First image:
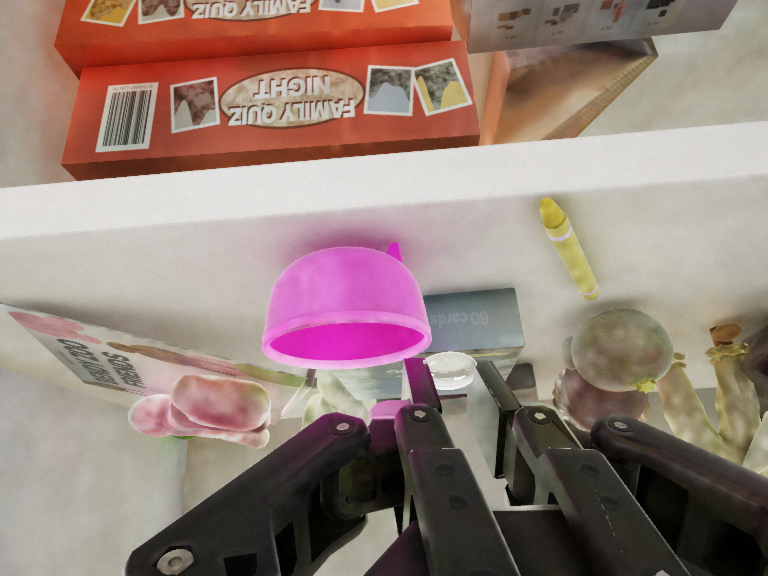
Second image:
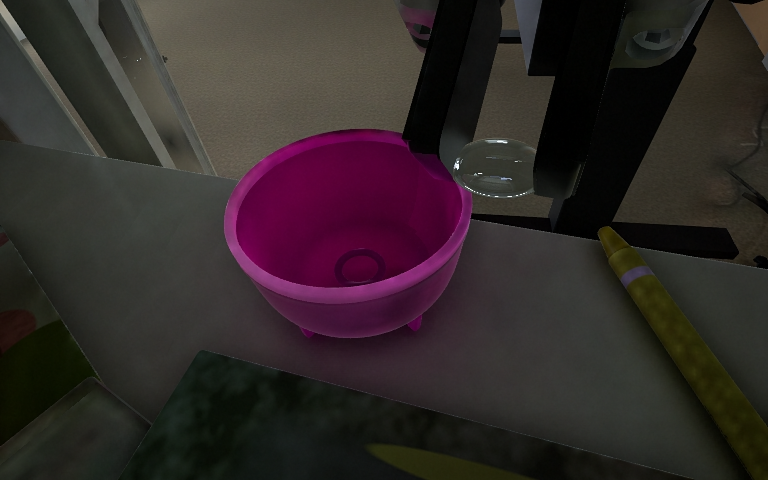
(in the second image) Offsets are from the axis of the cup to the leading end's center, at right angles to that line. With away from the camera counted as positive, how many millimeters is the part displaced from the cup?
-7 mm
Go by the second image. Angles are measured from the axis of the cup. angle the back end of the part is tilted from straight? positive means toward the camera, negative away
-13°
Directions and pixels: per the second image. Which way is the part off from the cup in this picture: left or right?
right
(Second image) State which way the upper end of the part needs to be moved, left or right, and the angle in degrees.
Left, 2 degrees
